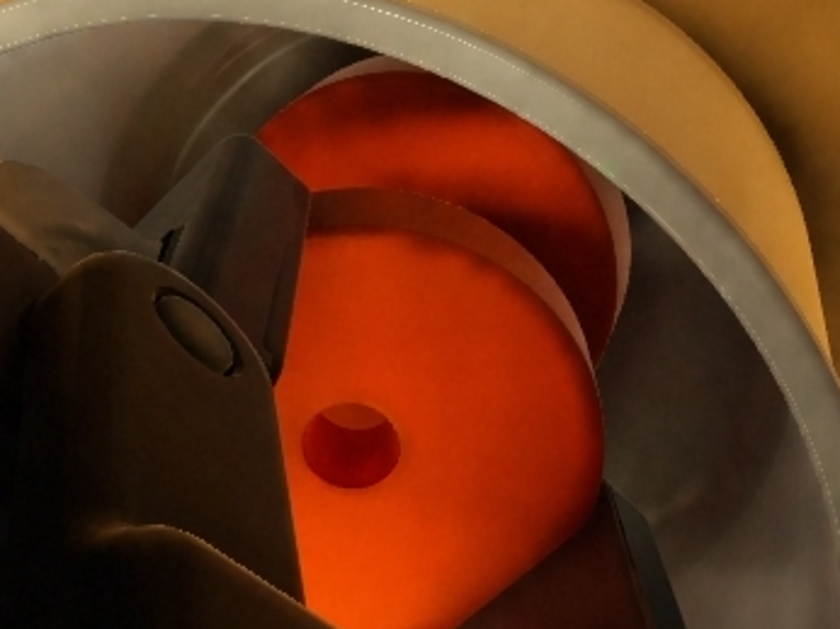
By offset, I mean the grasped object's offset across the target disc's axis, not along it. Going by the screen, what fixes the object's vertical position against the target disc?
Bring it higher
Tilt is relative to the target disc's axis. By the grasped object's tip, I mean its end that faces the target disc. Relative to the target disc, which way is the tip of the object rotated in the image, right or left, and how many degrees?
Left, 15.7 degrees
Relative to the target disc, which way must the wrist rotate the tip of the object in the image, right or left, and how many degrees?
Right, 15.7 degrees
